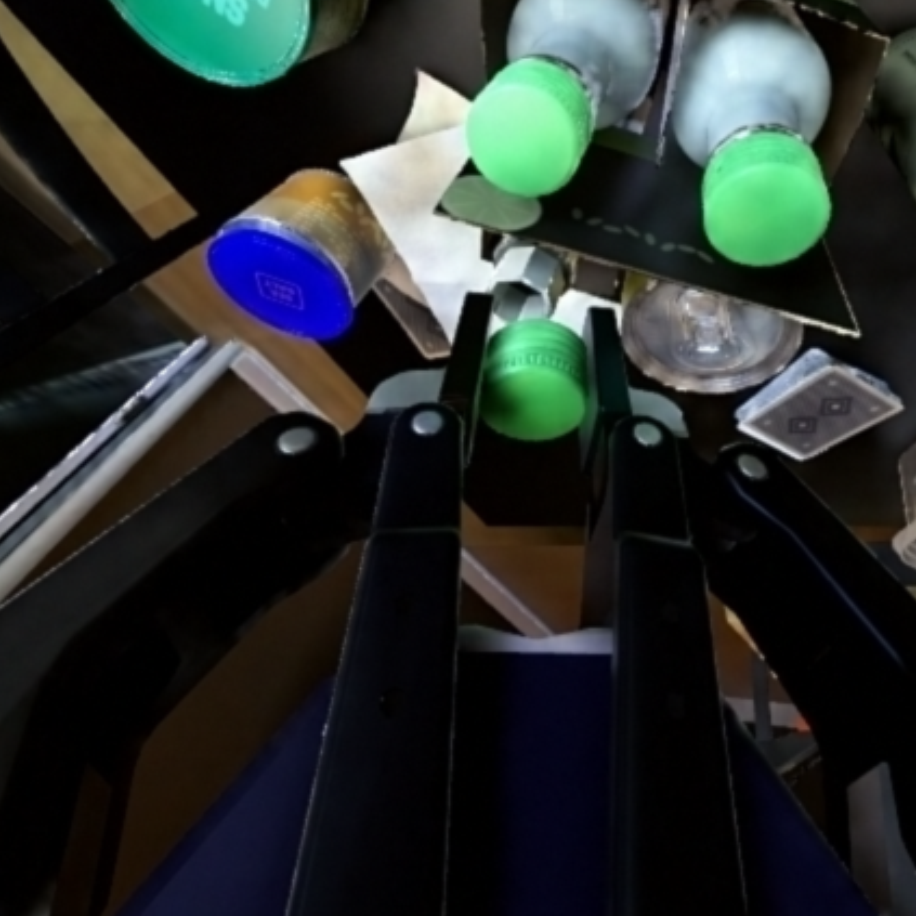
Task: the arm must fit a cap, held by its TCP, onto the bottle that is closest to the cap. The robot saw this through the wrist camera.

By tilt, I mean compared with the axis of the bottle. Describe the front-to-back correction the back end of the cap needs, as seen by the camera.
Leaning away from the camera
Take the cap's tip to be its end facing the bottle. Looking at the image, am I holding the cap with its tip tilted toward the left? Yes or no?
Yes
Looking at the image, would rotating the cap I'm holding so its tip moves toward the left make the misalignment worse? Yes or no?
Yes
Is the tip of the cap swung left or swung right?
It's swung left.
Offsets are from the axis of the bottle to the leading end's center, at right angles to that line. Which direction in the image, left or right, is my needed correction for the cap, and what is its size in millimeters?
Left, 9.4 mm
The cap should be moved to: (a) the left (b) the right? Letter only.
a
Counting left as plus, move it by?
9.4 mm
